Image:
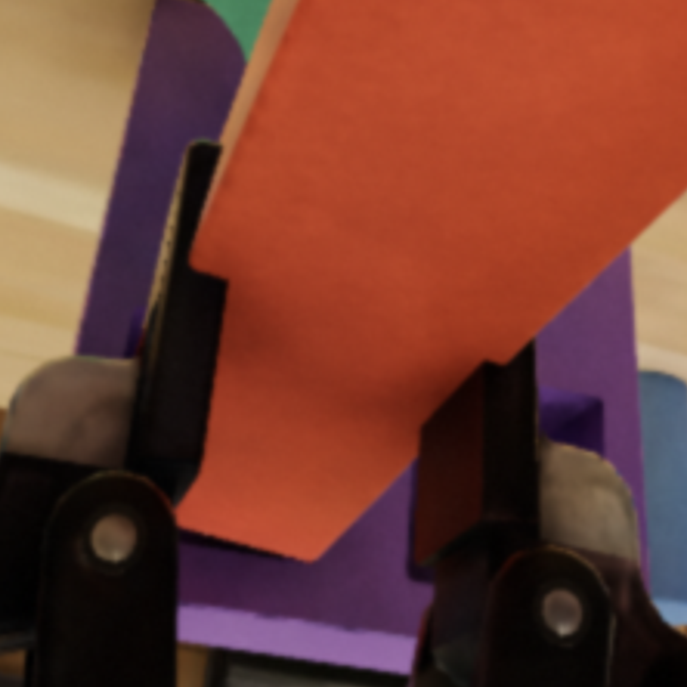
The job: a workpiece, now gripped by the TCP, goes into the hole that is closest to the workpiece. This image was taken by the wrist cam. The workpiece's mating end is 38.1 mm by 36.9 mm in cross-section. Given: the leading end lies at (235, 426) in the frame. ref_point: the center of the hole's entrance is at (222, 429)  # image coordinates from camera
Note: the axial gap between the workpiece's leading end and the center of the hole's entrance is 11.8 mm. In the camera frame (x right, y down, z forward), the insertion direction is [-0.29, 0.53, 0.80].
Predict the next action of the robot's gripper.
Turn the workpiece 6° counterclockwise, as seen from its rear end. Shift the workpiece 3 mm toward the top of the picture. Then guide it straight in.
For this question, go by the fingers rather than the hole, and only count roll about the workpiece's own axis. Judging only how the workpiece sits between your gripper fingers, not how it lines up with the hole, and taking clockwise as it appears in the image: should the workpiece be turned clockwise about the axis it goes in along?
No
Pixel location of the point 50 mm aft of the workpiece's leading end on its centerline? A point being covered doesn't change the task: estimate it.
(310, 305)
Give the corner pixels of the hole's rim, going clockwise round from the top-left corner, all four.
(134, 303), (338, 344), (317, 565), (88, 528)
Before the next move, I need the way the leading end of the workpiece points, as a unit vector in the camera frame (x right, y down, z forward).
[-0.29, 0.55, 0.79]
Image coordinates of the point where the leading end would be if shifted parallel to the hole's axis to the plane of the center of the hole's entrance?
(220, 446)
